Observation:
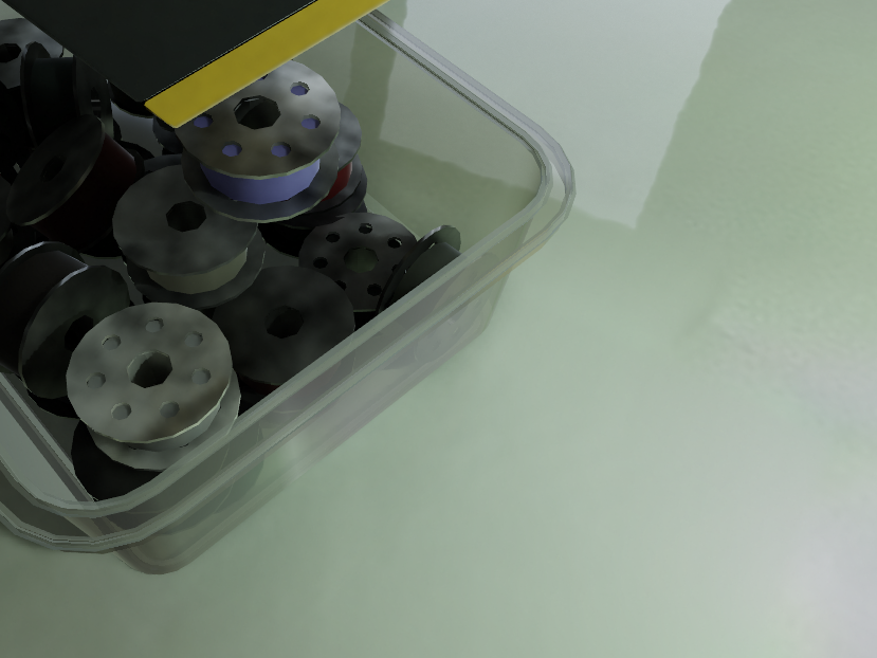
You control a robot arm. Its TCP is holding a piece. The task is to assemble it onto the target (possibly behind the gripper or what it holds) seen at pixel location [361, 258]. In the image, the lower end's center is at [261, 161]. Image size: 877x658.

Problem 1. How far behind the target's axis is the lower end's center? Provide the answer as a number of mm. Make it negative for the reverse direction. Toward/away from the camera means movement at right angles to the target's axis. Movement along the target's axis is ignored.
-5.2
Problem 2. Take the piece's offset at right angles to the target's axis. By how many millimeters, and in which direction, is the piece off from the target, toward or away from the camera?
5.2 mm toward the camera
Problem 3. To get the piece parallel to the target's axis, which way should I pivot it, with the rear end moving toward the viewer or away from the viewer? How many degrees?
3 deg away
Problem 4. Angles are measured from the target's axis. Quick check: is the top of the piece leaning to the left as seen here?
No.
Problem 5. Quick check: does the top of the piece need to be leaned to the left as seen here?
Yes.
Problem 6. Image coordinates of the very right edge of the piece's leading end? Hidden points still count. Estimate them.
[339, 159]
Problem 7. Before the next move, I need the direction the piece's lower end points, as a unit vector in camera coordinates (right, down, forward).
[-0.08, 0.48, 0.87]
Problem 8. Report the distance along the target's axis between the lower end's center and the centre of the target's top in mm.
28.4 mm
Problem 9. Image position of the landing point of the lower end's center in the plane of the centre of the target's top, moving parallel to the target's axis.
[279, 289]
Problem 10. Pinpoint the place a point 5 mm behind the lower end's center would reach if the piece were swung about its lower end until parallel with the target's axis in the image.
[256, 132]
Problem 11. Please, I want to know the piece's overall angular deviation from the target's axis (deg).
4
